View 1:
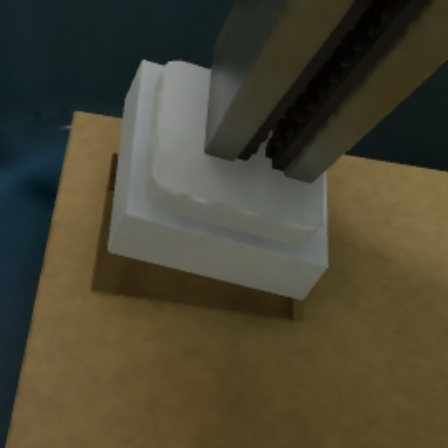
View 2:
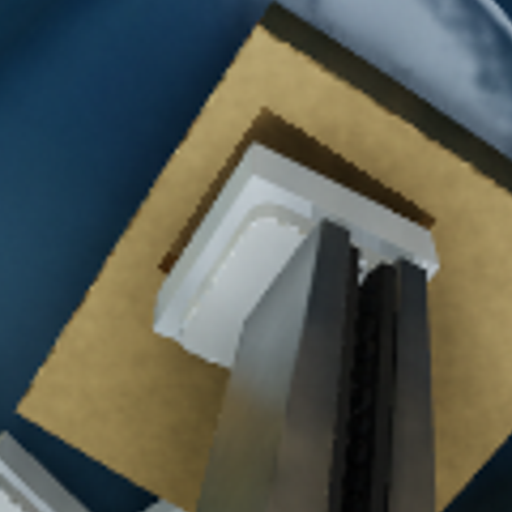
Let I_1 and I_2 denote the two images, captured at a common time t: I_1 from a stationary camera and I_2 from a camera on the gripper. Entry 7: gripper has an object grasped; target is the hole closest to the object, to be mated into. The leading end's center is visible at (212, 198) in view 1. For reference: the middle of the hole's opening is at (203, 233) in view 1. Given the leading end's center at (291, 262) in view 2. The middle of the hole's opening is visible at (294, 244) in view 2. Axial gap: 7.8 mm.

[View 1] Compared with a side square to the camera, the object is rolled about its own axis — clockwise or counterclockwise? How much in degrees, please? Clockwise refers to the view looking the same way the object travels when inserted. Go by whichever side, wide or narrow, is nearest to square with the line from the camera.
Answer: counterclockwise, 20 deg

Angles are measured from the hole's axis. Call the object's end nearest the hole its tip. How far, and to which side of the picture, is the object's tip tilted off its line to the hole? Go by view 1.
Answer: 12° to the left

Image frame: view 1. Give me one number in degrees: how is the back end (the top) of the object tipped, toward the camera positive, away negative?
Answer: +7°

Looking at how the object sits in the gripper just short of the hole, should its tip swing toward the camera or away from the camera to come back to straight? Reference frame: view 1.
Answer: Its tip should swing 7° toward the camera.

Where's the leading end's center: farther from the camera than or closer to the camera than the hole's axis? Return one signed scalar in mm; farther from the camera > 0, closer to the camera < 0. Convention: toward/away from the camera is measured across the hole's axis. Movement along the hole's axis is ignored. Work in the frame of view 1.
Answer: 0.0

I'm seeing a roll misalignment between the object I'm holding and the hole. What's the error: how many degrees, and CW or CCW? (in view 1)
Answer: 2° CCW

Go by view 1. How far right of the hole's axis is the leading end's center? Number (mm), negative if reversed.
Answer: 0.1

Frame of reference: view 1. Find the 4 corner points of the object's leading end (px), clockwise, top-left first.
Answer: (124, 98), (303, 150), (303, 301), (106, 252)

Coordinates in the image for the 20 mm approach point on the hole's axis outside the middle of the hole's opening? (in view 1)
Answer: (224, 137)

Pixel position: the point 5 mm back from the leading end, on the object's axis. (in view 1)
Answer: (223, 178)

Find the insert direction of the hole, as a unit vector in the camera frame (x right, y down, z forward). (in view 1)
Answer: [-0.21, 0.69, 0.70]

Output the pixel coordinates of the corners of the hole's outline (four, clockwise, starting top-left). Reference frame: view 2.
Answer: (263, 106), (437, 219), (322, 370), (156, 268)

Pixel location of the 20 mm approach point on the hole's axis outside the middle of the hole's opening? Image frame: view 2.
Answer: (286, 293)

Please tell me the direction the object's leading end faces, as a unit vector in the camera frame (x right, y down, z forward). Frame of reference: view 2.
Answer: [0.01, -0.57, 0.82]

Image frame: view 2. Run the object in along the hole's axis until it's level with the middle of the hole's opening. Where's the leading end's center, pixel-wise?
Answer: (295, 244)

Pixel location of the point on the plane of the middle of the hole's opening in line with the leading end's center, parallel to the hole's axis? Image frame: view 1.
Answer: (204, 233)
